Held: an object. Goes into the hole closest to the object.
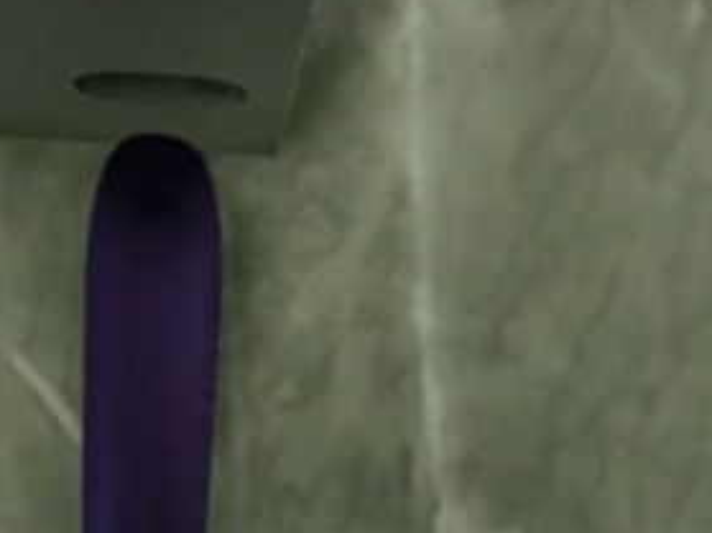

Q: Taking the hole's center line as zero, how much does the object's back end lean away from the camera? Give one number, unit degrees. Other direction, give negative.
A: -7.9

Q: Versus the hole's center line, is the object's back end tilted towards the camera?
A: yes

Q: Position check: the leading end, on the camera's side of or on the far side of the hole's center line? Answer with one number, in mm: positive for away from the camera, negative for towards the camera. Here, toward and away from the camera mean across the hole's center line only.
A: -4.5

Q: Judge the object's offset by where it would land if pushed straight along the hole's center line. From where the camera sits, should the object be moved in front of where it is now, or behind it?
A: behind

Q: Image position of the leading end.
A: (157, 137)

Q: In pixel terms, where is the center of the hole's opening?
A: (160, 90)

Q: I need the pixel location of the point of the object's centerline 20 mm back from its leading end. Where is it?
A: (150, 294)

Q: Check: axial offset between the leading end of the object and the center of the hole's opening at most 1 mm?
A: no

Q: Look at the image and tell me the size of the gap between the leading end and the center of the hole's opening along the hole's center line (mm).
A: 7.5

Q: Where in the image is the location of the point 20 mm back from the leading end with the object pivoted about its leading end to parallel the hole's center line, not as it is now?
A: (148, 301)

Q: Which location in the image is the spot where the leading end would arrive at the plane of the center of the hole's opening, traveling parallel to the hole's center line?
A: (160, 74)

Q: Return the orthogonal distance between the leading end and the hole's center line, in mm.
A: 4.5
